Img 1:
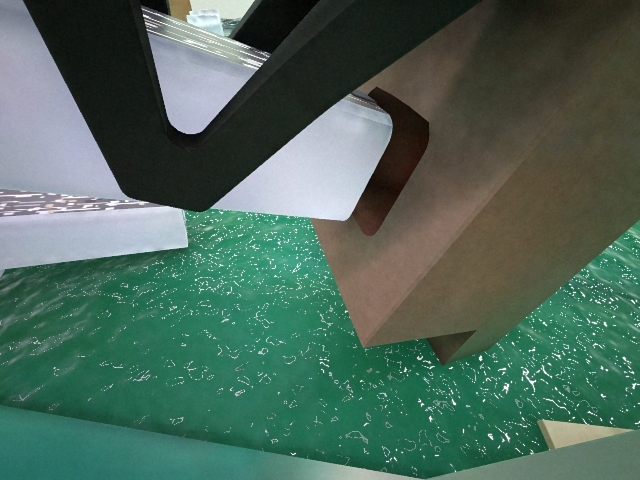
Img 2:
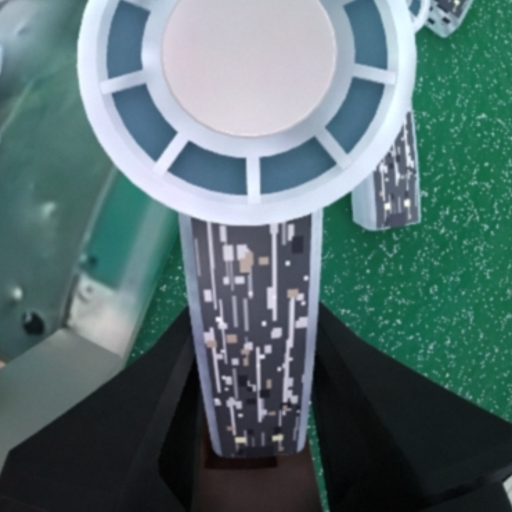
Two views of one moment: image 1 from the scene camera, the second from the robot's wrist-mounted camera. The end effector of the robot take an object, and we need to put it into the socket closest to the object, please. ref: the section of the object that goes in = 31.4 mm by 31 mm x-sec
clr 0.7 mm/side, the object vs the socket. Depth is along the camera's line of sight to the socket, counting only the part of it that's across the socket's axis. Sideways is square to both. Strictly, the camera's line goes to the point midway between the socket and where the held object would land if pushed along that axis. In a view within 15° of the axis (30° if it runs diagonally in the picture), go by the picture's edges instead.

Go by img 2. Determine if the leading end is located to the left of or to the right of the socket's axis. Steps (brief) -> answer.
Leading end at (257, 423), socket at (239, 434)
Gap along the axis ≈ 4.5 mm
Pushed straight in, it lands at (257, 430)
Its miss has a component of 18.4 px to the right
Scale that way ≈ 2.76 px/mm
Offset = 18.4 / 2.76 = 6.7 mm
=> Right
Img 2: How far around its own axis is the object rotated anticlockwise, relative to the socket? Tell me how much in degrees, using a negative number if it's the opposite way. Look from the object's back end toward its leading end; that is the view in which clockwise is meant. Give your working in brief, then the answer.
Across its leading end, its midline runs from (213, 424) to (300, 420)
Matched to the socket, that would run from (213, 424) to (300, 420)
So it's rolled about 0°
=> 0
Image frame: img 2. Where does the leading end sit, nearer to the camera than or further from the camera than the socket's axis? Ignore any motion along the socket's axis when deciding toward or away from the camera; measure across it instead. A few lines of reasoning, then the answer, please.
Img 2: leading end at (257, 423), socket at (239, 434)
Img 1: leading end at (346, 152), socket at (370, 161)
Let g be the gap along the axis, d the offset away from img 2's camera, and s the offset to the right in img 2
s ≈ 6.7 mm
In img 2 it looks 3.9 mm out along the axis: 0.6 g + 0.8 d - 0.03 s = 3.9
In img 1 it looks -1.0 mm across the axis (down is positive): 0.92 d - 0.39 s = -1.0
Solving: g = 4.5 mm, d = 1.8 mm
=> Further
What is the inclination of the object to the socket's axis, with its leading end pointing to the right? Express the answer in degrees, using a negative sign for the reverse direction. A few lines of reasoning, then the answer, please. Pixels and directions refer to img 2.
Leading end at (257, 423)
50 mm back along its center line: (253, 318)
If it were straight, that would be at (258, 314)
The difference has a component of 4.6 px to the left
At about 3.56 px/mm, that's 4.6 / 3.56 = 1.3 mm
Its back end leans asin(1.3 / 50) = 1° that way, so its leading end points to the right
=> 1
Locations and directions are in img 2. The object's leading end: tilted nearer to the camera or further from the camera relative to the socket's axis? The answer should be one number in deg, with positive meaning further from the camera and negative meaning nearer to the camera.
2
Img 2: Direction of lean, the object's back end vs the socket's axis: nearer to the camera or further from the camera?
Nearer
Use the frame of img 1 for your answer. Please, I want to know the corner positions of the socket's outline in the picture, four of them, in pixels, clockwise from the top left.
(371, 81), (440, 126), (369, 244), (332, 180)
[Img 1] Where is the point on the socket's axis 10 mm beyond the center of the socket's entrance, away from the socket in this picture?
(339, 154)
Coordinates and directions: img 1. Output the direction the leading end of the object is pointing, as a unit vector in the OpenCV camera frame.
[0.89, 0.05, 0.46]
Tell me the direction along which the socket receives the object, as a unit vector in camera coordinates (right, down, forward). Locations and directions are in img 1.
[0.91, 0.04, 0.42]
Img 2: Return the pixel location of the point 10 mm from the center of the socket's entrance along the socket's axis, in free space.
(238, 418)
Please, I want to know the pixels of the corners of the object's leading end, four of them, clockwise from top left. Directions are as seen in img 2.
(215, 394), (295, 390), (307, 453), (212, 459)
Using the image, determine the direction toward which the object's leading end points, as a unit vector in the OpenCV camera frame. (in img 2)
[0.03, 0.97, 0.24]
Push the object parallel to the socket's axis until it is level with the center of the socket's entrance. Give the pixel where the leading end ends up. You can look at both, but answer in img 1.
(359, 155)
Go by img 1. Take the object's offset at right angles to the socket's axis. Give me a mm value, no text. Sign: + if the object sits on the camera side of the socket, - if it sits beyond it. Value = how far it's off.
-6.8
